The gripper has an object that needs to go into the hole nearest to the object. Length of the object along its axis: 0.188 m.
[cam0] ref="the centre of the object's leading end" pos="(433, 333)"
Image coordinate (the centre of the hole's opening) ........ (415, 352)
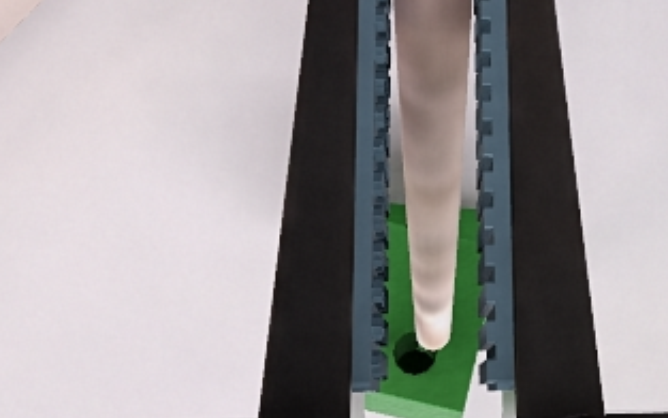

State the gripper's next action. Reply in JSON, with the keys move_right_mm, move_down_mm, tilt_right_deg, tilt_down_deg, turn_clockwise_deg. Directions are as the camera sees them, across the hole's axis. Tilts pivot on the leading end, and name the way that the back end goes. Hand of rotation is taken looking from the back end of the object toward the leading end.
{"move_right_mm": -4.4, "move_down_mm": 3.1, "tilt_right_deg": 1, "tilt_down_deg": 6, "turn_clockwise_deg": 0}
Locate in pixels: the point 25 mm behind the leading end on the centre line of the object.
(433, 295)
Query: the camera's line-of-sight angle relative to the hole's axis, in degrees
13
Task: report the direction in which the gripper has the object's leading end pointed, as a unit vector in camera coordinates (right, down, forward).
[-0.07, 0.55, 0.83]
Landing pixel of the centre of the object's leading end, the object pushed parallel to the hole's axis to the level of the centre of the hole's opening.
(432, 340)
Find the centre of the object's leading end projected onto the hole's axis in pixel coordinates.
(414, 345)
